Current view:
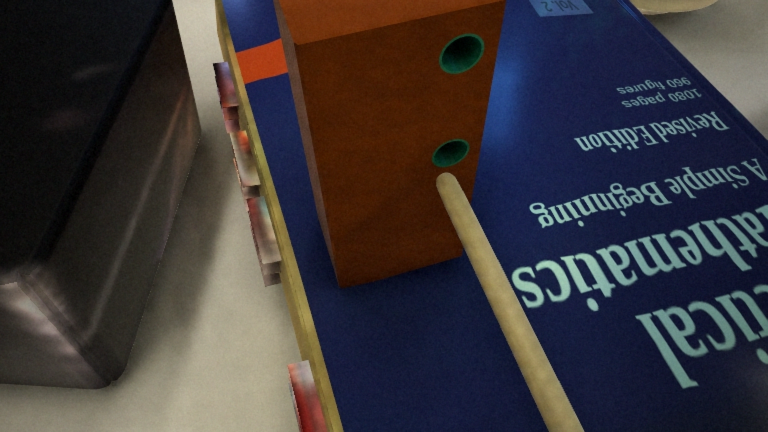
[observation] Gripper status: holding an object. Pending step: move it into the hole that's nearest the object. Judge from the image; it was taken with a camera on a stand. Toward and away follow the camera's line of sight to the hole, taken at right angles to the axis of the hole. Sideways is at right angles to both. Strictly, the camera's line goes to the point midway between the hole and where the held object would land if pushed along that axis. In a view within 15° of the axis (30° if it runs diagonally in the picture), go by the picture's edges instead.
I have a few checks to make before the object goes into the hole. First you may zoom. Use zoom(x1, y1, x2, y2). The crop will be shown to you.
zoom(360, 70, 560, 270)
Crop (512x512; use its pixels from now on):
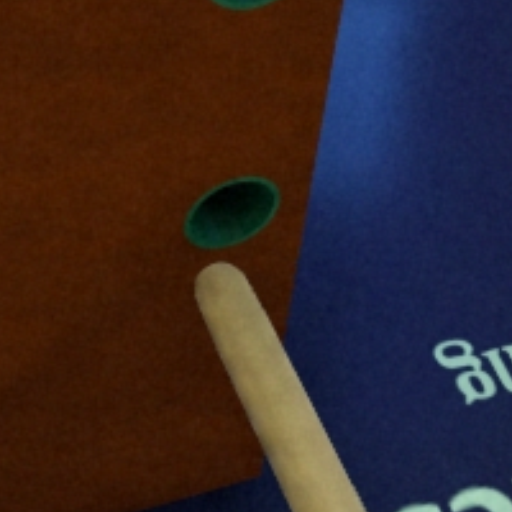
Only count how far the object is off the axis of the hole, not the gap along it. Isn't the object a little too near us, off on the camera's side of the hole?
No
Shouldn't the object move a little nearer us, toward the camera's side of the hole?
Yes
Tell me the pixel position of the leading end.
(214, 276)
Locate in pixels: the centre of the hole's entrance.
(232, 213)
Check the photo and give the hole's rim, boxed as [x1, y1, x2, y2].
[189, 181, 274, 244]
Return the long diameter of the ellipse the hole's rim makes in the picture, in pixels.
91 px
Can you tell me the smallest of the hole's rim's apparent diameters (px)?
53 px
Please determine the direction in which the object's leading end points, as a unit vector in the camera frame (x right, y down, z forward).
[-0.29, -0.77, 0.57]
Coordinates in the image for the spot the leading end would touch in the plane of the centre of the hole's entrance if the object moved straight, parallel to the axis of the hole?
(196, 238)
